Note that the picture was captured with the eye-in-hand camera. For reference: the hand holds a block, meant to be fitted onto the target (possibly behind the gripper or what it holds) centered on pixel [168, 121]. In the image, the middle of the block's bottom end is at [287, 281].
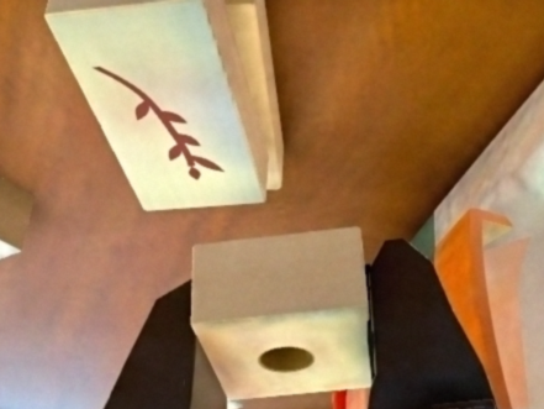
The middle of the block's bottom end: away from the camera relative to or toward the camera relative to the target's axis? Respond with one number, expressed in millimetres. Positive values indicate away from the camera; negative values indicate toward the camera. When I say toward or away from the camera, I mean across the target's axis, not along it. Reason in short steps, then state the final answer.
Leading end at [287, 281], target at [168, 121]
Gap along the axis ≈ 41.5 mm
Pushed straight on, it lands at [295, 112]
Its miss has a component of 23.3 px toward the camera
Scale that way ≈ 3.26 px/mm
Offset = 23.3 / 3.26 = 7.1 mm
So: -7.1

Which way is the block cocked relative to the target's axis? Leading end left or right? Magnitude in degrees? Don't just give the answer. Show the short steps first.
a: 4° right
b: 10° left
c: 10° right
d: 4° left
Leading end at [287, 281]
10 mm back along its center line: [289, 328]
If it were straight, that would be at [285, 329]
The difference has a component of 4.0 px right
At about 5.59 px/mm, that's 4.0 / 5.59 = 0.7 mm
Its back end leans asin(0.7 / 10) = 4° that way, so its leading end points left
So: d

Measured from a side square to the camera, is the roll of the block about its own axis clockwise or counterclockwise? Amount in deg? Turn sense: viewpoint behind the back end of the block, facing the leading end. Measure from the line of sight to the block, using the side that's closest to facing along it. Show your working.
Across its leading end, its midline runs from [211, 289] to [365, 273]
Square to the camera, that would run from [209, 284] to [365, 278]
So it's rolled about 7° counterclockwise
So: 7° counterclockwise
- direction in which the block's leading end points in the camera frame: [-0.04, -0.85, 0.52]
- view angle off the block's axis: 58°
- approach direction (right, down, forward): [0.03, -0.86, 0.51]
